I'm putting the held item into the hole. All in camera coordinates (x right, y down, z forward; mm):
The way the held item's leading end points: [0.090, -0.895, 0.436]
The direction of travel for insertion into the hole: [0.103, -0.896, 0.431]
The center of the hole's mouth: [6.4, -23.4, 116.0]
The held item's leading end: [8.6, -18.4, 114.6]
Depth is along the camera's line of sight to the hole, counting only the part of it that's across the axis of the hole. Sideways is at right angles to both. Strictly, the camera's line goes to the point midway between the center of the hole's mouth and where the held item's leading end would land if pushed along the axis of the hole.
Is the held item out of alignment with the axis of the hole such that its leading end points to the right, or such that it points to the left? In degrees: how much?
left, 0.8°

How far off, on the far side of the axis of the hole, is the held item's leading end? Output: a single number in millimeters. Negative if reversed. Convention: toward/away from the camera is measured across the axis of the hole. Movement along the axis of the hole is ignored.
0.9

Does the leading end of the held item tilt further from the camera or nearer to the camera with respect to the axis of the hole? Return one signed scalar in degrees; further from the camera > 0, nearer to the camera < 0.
0.3

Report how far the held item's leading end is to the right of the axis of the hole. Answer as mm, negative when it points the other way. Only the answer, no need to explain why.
2.7
